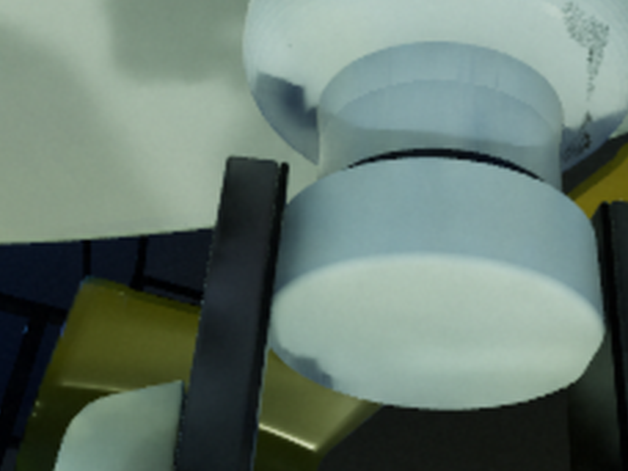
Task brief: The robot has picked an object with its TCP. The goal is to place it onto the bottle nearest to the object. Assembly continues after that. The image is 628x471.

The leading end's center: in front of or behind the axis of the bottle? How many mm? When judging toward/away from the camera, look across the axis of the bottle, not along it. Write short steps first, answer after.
Leading end at [433, 248], bottle at [438, 220]
Gap along the axis ≈ 2.7 mm
Pushed straight on, it lands at [434, 229]
Its miss has a component of 9.0 px away from the viewer
Scale that way ≈ 4.18 px/mm
Offset = 9.0 / 4.18 = 2.2 mm
Final answer: behind, 2.2 mm
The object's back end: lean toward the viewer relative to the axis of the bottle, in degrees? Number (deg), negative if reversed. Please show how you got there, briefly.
If it were straight, the object would be seen about 61° from end-on
It's seen about 61° from end-on
Its back end leans 61 - 61 = 0°
Final answer: 0
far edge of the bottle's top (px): [436, 281]
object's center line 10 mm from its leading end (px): [432, 326]
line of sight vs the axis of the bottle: 59°
